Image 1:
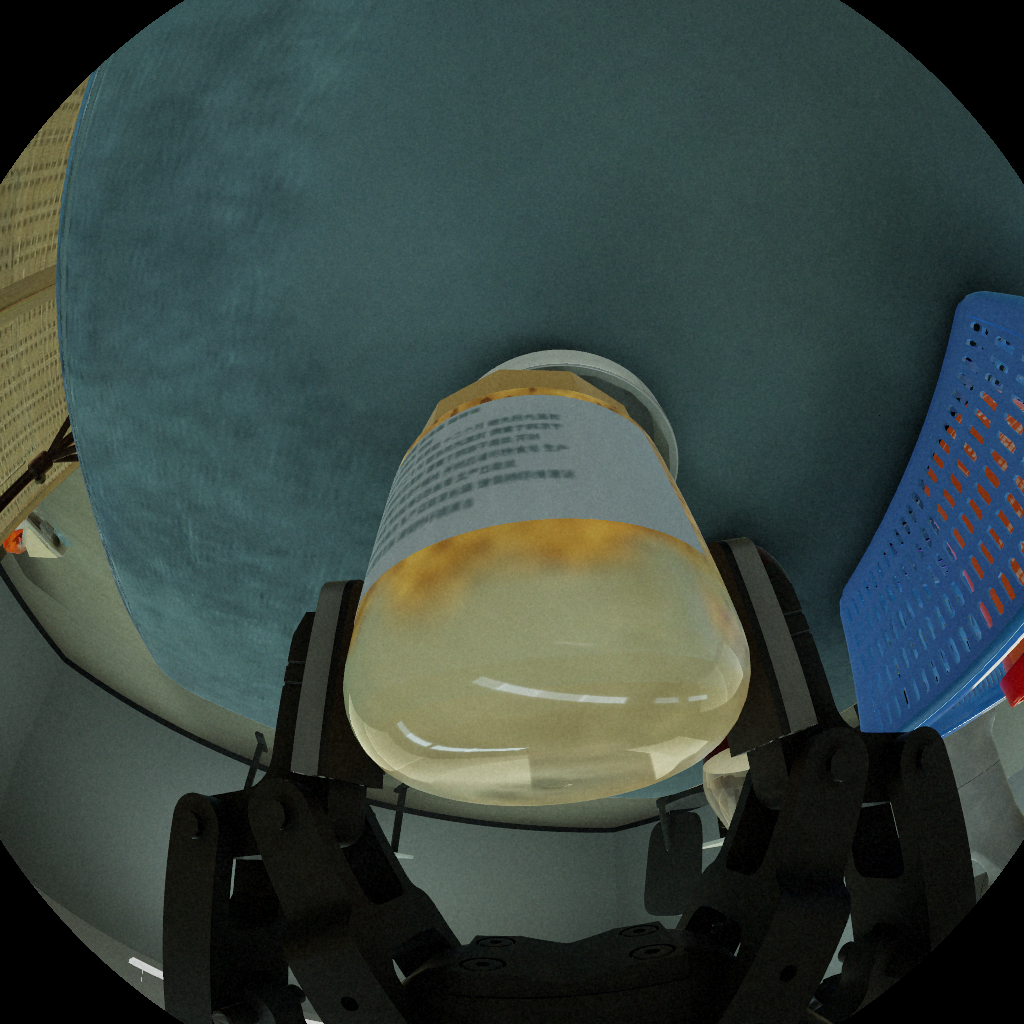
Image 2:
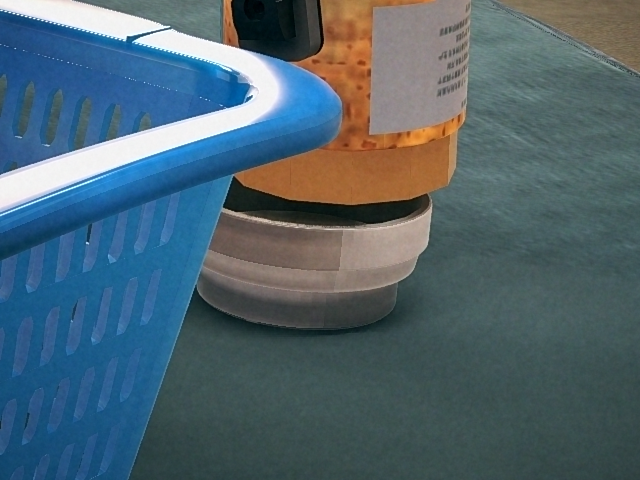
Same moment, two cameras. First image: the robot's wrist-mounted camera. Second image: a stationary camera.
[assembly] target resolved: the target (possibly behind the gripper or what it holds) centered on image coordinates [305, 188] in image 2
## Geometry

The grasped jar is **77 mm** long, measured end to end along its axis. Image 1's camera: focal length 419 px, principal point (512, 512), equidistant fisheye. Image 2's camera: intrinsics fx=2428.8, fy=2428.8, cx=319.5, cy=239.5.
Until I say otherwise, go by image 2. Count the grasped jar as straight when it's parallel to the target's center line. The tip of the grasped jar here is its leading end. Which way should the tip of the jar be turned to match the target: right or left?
Left
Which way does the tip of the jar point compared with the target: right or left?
Right
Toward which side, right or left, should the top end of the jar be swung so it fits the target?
right
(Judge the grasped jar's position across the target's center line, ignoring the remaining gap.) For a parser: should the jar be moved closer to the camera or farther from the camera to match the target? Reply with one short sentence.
It should be moved closer to the camera.
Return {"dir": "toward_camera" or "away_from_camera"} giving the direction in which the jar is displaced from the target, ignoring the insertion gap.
{"dir": "away_from_camera"}
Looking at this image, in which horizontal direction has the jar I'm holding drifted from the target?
To the right.
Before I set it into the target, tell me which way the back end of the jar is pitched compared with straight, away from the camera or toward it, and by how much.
Toward the camera by 2°
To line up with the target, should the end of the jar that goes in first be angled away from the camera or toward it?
toward
